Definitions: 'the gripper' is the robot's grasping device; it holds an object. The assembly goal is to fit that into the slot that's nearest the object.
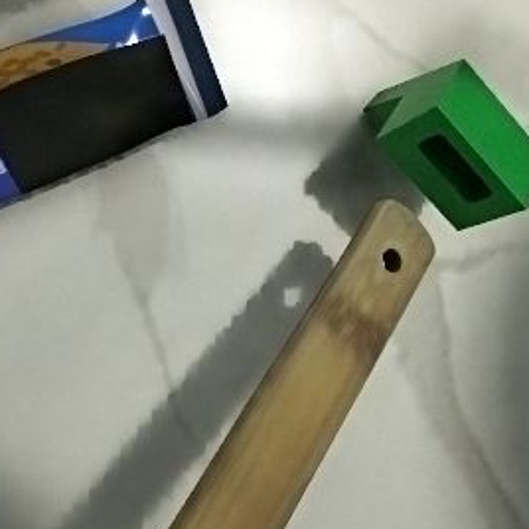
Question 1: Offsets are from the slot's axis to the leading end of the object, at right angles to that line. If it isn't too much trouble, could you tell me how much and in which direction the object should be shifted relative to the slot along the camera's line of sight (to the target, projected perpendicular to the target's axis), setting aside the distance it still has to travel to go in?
18.5 mm toward the camera
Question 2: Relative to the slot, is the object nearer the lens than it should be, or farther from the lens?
Farther
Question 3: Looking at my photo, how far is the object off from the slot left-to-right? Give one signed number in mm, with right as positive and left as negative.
-6.4 mm
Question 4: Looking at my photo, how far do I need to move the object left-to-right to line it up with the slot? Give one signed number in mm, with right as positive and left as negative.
+6.4 mm
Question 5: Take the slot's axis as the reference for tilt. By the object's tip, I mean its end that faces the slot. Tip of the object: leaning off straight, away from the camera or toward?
Toward
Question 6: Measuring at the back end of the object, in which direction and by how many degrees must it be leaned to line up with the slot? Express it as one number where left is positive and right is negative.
-4°
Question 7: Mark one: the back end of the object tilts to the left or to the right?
left
